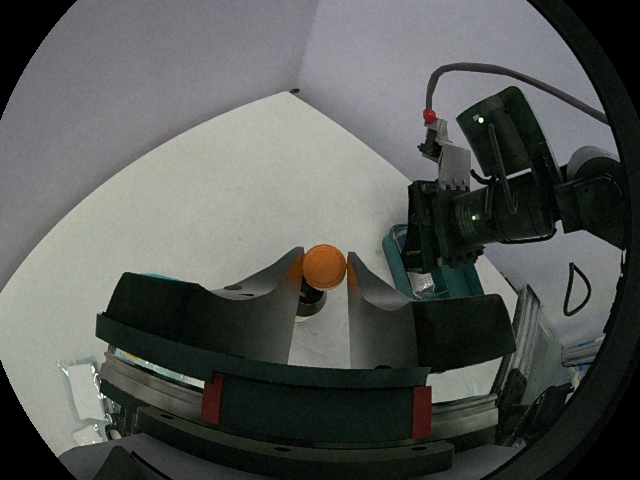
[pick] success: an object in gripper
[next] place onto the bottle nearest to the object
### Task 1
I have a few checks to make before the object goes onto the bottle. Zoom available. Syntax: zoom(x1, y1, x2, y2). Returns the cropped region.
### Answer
zoom(270, 220, 370, 320)
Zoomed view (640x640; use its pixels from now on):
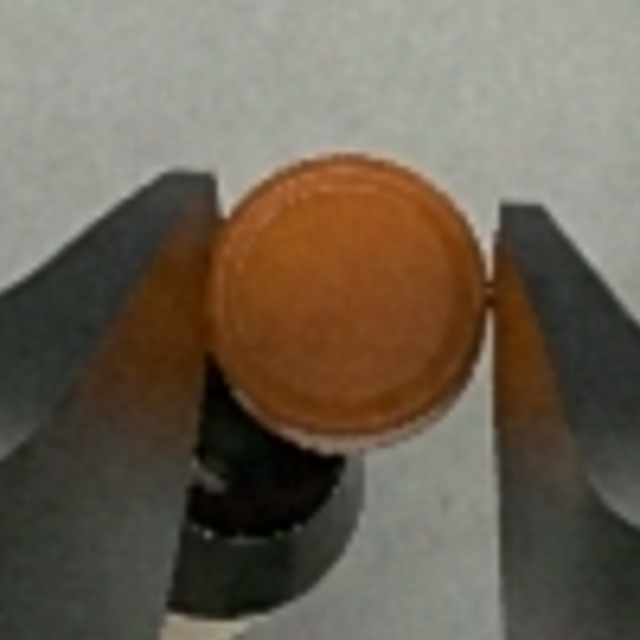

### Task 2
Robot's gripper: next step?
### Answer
Tilt the object's top 17° to the right and 11° toward the top of the picture, pivoting on its lower end. Shift the object 2.8 mm to the left and 1.0 mm toward the bottom of the picture. Then slide it straight on.

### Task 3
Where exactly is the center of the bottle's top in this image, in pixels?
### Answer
(266, 400)

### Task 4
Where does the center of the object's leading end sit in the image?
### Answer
(349, 318)

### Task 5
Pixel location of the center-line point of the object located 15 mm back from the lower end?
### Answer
(344, 295)

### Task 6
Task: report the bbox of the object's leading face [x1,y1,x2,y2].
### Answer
[214, 186, 485, 453]

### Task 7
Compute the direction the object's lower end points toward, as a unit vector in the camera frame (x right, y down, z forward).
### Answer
[0.05, 0.27, 0.96]

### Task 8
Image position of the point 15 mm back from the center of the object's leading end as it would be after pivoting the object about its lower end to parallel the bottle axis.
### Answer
(389, 268)

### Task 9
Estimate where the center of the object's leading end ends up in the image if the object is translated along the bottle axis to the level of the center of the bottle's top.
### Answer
(288, 394)
